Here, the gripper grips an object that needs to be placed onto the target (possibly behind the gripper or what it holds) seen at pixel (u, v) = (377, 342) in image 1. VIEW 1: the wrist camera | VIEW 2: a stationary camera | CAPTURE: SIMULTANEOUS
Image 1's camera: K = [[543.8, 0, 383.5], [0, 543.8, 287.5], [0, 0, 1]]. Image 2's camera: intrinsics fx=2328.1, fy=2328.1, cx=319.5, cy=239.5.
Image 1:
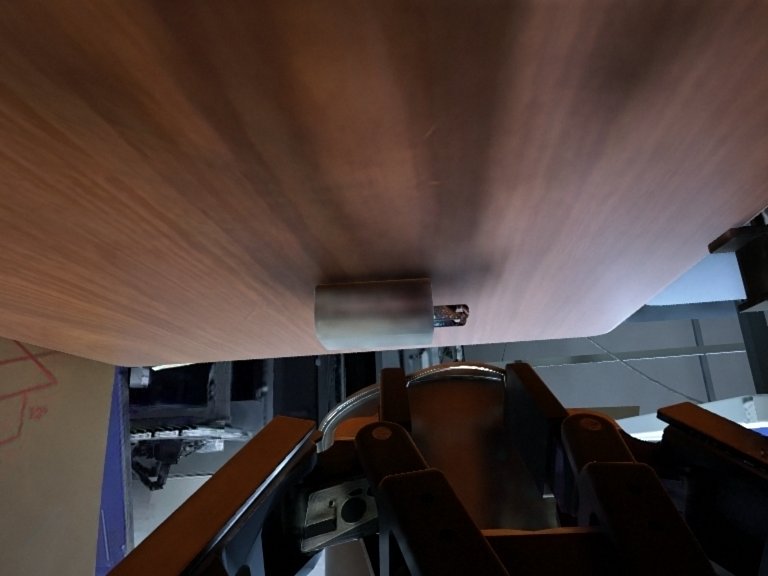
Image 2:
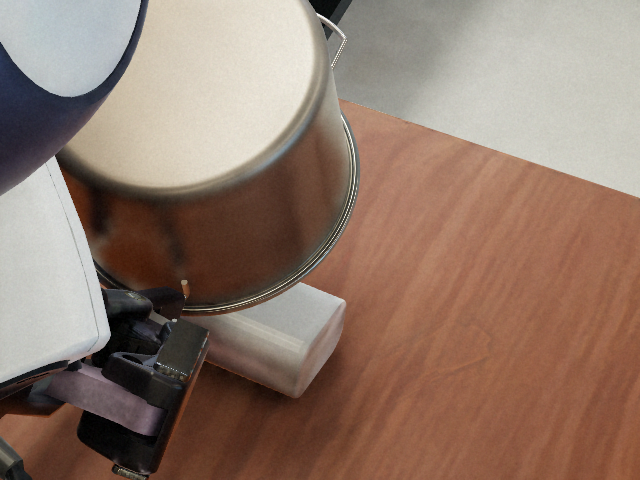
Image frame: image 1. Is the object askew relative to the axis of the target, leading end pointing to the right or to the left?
left

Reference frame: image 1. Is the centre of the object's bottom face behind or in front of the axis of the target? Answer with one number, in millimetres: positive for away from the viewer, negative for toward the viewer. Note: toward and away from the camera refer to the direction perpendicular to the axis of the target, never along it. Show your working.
Image 1: leading end at x=437, y=434, target at x=377, y=342
Image 2: leading end at x=211, y=183, target at x=262, y=297
Let g be the gap along the axis, d the offset away from image 1's camera, and s the offset to the right in image 1
s ≈ 22.8 mm
In image 1 it looks 37.6 mm out along the axis: 0.98 g + 0.2 d - 0.01 s = 37.6
In image 2 it looks 34.0 mm out along the axis: 0.75 g + 0.61 d + 0.24 s = 34.0
Solving: g = 38.8 mm, d = -0.9 mm
Final answer: -0.9

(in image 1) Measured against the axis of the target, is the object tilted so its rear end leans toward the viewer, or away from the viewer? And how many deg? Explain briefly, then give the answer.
If it were straight, the object would be seen about 88° from end-on
It's seen about 64° from end-on
Its rear end leans 88 - 64 = 24° toward the viewer, so its leading end points away from the viewer
Final answer: toward, 24 deg

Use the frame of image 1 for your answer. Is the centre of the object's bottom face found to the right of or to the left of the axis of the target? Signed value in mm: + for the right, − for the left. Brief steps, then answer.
Leading end at x=437, y=434, target at x=377, y=342
Gap along the axis ≈ 38.7 mm
Pushed straight on, it lands at x=431, y=339
Its miss has a component of 54.0 px to the right
Scale that way ≈ 2.37 px/mm
Offset = 54.0 / 2.37 = 22.8 mm
Final answer: 22.8
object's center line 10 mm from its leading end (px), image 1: x=441, y=458
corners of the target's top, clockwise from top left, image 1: x=314, y=338, x=434, y=331, x=432, y=346, x=326, y=351
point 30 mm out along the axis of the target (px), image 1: x=380, y=414
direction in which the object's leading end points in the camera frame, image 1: [-0.06, -0.75, 0.66]
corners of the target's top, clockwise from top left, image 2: x=218, y=246, x=346, y=298, x=307, y=350, x=177, y=296
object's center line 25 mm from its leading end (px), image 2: x=199, y=142
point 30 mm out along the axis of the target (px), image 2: x=272, y=228
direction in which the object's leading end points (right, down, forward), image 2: [0.10, 0.49, 0.87]
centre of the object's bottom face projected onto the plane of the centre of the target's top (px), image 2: x=200, y=273

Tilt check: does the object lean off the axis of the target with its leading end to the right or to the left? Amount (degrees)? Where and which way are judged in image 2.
right, 11 deg
